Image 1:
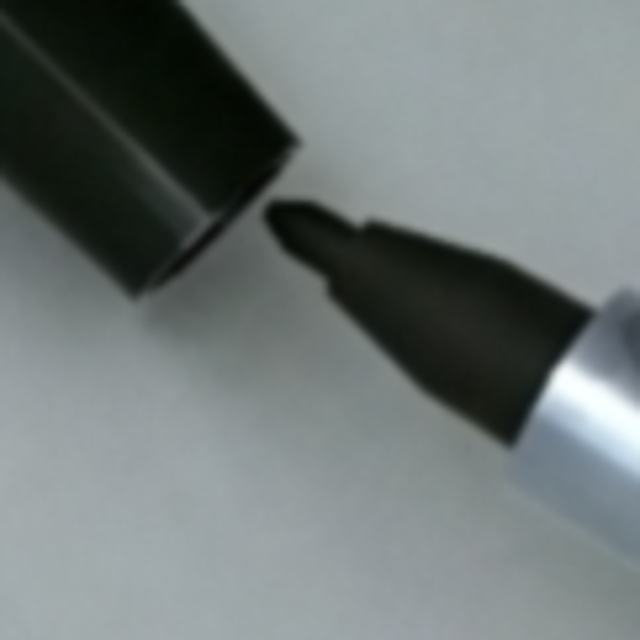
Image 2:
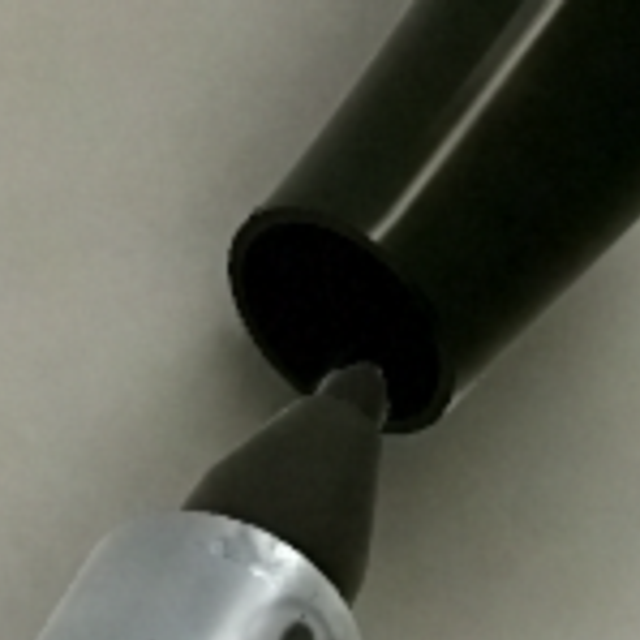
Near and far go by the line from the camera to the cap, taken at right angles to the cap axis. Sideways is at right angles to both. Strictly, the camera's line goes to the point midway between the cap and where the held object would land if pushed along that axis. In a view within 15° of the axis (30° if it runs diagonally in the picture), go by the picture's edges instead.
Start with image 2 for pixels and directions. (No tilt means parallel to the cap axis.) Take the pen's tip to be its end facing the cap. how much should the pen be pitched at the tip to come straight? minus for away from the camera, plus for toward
+16°
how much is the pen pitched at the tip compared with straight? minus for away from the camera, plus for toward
-16°
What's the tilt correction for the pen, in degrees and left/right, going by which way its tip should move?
8° right
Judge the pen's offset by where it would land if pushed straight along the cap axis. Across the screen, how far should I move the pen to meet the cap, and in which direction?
3.1 mm to the left
